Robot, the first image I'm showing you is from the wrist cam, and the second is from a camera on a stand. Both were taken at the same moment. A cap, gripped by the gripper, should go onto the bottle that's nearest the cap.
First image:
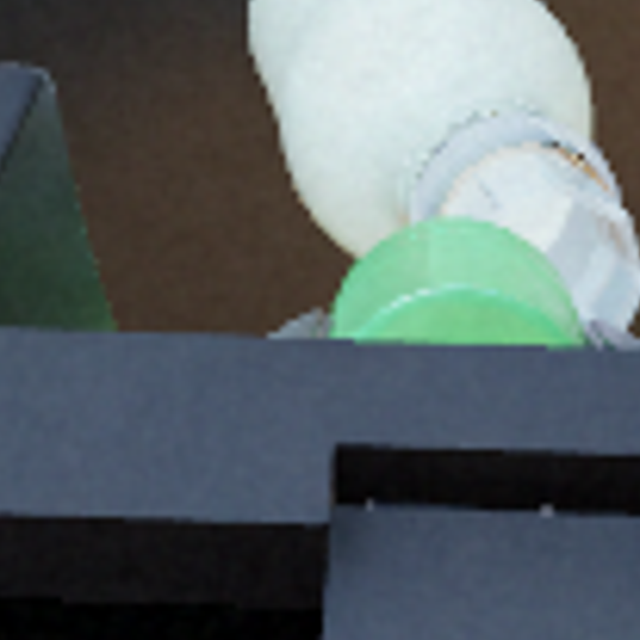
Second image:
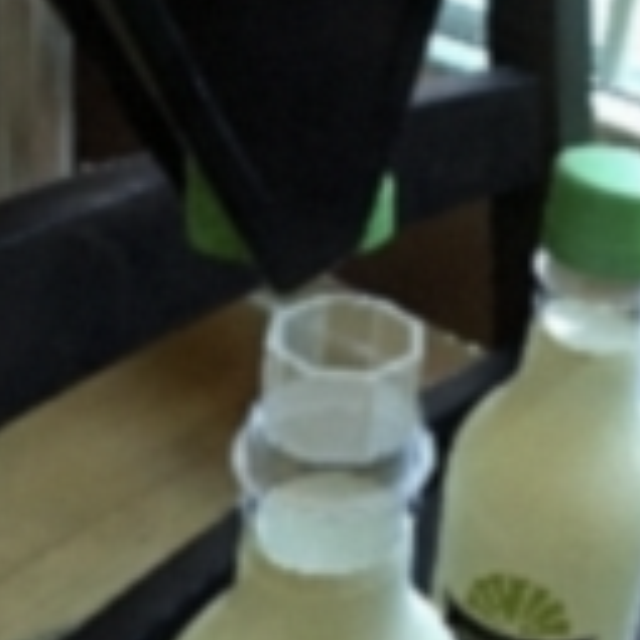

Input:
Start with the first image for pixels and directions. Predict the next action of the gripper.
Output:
Tilt the cap's rear end 10° right, pivoting on its leading end. Shift the cap 13.2 mm right and 2.5 mm up in the image. Then push it straight on.
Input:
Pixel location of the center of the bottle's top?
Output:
(557, 278)
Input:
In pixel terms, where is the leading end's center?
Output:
(454, 342)
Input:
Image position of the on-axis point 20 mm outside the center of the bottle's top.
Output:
(614, 353)
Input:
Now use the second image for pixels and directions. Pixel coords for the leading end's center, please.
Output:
(293, 231)
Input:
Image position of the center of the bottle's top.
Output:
(347, 334)
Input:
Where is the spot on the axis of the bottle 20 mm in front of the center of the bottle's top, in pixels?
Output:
(361, 194)
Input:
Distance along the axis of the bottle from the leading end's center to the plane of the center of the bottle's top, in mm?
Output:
8.7 mm
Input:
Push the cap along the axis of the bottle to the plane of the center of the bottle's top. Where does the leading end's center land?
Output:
(289, 288)
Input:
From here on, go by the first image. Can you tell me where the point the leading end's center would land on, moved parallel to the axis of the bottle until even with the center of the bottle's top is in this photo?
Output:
(438, 309)
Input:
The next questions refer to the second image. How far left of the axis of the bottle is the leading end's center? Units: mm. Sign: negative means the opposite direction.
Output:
+7.9
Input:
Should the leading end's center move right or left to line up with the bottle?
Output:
Right
